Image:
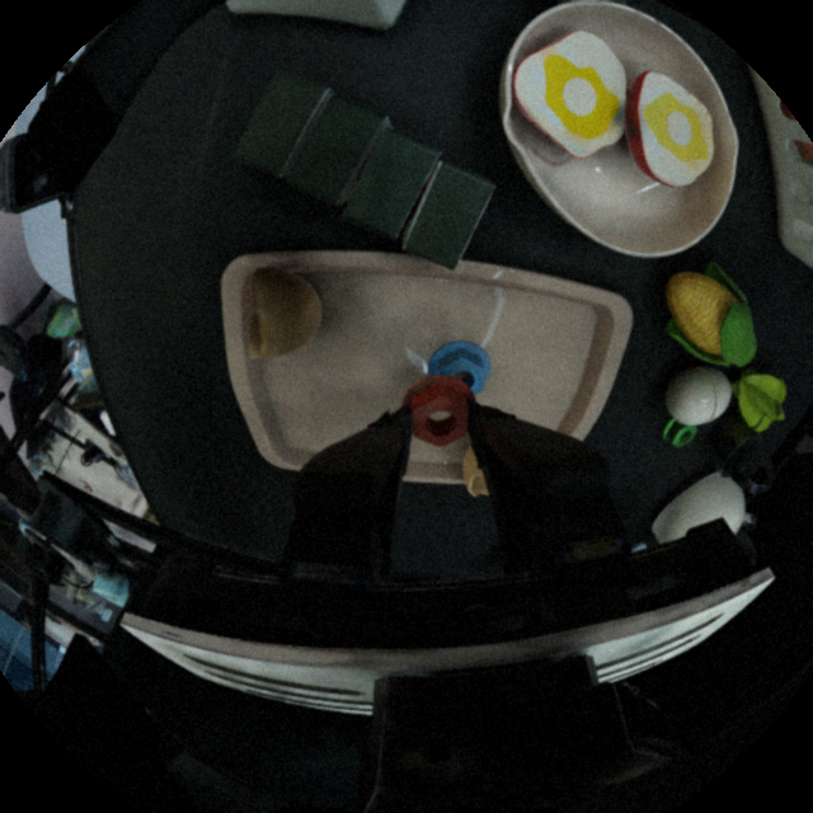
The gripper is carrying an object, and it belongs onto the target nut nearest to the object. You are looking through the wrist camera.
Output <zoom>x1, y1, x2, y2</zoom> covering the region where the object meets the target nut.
<zoom>360, 320, 540, 500</zoom>
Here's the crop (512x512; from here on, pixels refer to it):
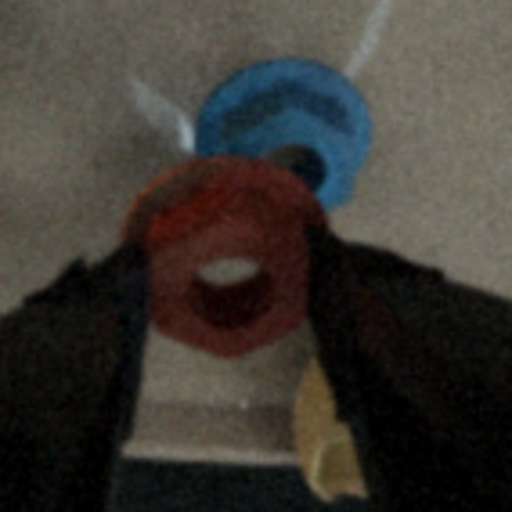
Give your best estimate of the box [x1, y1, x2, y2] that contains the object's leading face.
[119, 152, 330, 329]
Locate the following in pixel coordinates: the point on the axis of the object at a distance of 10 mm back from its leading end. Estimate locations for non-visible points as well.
x=229, y=282
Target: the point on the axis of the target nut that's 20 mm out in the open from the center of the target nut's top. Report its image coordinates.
x=304, y=243
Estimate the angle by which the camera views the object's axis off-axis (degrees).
34 degrees
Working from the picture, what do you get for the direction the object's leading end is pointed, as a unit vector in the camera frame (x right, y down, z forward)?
[0.02, -0.55, 0.83]
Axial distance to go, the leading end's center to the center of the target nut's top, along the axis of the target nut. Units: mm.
21.8 mm
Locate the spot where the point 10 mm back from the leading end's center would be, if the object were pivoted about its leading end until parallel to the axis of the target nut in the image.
x=229, y=287
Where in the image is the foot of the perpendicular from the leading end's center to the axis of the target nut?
x=305, y=250
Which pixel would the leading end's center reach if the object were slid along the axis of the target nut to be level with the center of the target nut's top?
x=218, y=169
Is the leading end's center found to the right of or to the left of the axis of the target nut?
Left
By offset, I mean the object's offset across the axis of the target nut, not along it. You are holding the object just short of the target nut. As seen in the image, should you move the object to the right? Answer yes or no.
Yes
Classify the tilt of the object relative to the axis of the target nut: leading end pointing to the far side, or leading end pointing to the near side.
Far side
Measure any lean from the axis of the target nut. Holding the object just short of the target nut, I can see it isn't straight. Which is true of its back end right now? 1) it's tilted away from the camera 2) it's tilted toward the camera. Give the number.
2
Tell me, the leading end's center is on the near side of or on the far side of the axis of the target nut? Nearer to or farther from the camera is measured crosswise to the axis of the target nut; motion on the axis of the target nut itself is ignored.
Near side
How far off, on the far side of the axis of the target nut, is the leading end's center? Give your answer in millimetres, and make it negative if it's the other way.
-3.3
